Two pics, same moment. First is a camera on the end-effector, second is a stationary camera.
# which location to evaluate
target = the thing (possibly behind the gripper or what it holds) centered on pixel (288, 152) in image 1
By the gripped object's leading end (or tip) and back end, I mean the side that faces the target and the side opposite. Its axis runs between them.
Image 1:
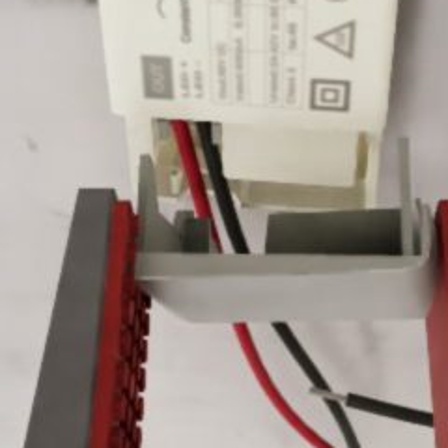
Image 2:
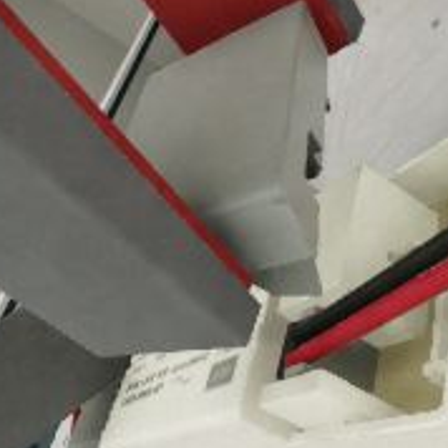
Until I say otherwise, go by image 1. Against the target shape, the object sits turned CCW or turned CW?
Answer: CCW
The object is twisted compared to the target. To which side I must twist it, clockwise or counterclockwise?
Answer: Clockwise
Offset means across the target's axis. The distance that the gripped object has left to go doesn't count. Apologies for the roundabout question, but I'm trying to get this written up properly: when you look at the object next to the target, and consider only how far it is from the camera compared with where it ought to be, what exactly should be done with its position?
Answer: Move it farther from the camera
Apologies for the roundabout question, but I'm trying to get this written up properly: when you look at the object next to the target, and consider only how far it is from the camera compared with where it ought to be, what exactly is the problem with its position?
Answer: It's too close to the camera
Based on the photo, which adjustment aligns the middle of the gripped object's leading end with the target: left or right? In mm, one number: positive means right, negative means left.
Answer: -0.1
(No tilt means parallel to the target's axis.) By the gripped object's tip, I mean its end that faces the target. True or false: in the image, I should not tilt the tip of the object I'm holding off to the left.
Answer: True
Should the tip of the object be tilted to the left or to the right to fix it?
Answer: The tip should be tilted to the right.
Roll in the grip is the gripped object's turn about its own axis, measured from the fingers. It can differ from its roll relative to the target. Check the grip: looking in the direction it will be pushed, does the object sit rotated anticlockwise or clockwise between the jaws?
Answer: It sits rotated anticlockwise between the jaws.
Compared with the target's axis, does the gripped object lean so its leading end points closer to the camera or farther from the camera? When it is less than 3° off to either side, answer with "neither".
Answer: Closer
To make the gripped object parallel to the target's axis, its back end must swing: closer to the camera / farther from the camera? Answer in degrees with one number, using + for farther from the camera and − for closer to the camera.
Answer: -27
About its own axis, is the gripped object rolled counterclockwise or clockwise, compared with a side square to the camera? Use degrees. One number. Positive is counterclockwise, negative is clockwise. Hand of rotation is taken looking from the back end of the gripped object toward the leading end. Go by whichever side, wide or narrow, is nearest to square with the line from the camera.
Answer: 12
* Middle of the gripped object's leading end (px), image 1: (286, 175)
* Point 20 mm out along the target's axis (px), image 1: (276, 250)
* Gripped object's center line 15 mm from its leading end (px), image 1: (284, 281)
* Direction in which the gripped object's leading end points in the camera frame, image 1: [0.04, -0.90, 0.43]
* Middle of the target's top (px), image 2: (319, 237)
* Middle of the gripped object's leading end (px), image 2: (253, 214)
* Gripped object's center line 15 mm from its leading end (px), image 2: (197, 131)
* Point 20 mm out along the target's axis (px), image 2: (196, 162)
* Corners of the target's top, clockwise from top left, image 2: (304, 201), (364, 159), (339, 284), (275, 313)
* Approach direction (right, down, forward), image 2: [0.85, 0.46, 0.25]
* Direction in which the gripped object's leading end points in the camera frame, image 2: [0.55, 0.61, 0.57]
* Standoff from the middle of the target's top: 8.8 mm
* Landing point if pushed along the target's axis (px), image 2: (304, 244)
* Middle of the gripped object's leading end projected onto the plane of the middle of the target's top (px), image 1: (291, 135)
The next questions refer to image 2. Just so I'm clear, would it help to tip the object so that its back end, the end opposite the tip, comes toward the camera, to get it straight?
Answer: No
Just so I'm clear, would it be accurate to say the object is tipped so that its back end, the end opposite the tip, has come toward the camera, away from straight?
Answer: Yes
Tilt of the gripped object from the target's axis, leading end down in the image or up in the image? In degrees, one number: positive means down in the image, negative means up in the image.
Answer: 20
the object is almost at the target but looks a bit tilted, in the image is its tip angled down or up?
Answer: its tip is angled down.
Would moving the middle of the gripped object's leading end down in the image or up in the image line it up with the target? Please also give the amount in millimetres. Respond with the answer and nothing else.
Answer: Up, 1.9 mm
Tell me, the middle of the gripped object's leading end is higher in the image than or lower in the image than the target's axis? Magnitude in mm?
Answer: Lower, 1.9 mm
